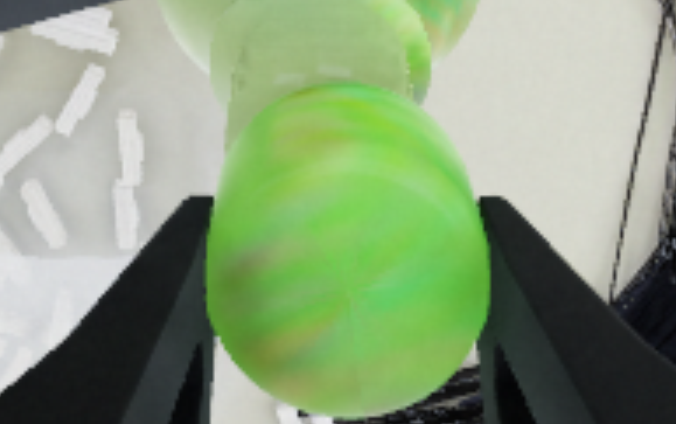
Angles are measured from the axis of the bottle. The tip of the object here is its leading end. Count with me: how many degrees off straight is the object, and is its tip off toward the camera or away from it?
15 degrees, away from the camera.

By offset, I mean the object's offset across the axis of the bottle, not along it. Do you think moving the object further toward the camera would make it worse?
No

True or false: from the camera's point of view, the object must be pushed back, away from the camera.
False

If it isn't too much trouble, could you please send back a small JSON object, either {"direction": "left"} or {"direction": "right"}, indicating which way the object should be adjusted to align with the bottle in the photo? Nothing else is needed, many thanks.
{"direction": "left"}
